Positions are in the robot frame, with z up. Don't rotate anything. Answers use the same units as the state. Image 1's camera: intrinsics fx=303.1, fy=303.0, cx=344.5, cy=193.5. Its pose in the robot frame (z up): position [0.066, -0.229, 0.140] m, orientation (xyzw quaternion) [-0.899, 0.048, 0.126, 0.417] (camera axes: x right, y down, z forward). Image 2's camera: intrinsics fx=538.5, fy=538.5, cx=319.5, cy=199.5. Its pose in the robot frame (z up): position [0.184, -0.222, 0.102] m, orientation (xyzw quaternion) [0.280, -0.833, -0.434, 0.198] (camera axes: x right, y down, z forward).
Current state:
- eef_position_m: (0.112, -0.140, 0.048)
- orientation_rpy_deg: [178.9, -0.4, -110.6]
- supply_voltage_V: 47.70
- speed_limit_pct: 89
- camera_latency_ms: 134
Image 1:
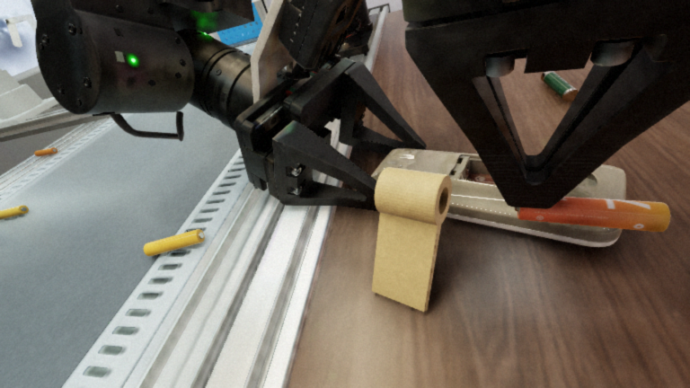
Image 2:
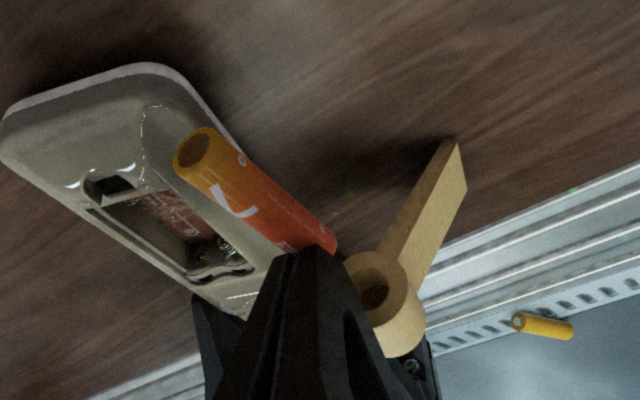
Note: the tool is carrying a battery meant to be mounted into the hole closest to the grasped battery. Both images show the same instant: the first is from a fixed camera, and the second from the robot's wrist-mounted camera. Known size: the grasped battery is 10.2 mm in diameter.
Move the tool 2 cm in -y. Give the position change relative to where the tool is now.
(0.000, -0.020, 0.000)
